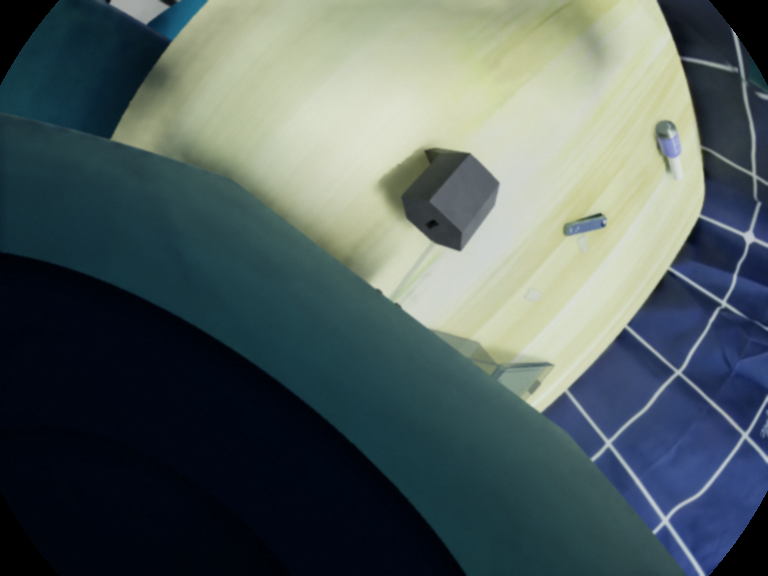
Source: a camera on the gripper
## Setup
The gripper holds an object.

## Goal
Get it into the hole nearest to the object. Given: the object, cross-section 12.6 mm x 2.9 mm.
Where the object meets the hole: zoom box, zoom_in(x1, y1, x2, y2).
zoom_in(350, 210, 470, 330)
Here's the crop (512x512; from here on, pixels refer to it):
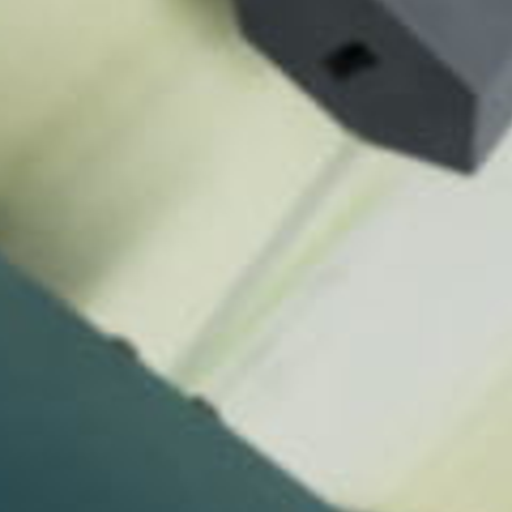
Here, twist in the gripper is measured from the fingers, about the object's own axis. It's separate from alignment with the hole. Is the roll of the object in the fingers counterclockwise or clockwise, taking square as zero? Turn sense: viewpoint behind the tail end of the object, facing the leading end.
counterclockwise
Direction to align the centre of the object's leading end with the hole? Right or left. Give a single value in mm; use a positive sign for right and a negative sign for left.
-6.9
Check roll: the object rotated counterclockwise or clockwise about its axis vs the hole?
counterclockwise
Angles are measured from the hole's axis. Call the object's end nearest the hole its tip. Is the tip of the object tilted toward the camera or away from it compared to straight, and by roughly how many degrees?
Toward the camera, 8°
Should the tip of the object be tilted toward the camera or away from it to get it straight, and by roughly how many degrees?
Away from the camera, 8°
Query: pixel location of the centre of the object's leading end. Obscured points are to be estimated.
[353, 142]
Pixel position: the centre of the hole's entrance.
[348, 61]
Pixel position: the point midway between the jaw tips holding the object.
[108, 446]
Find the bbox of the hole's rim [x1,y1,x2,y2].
[317, 39, 380, 82]
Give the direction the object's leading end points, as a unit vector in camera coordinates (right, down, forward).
[0.61, -0.79, 0.00]
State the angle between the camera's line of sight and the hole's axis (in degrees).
67 deg
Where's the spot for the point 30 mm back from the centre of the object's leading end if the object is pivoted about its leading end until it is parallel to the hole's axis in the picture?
[204, 328]
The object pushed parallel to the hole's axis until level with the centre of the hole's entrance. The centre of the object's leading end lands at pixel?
[390, 96]
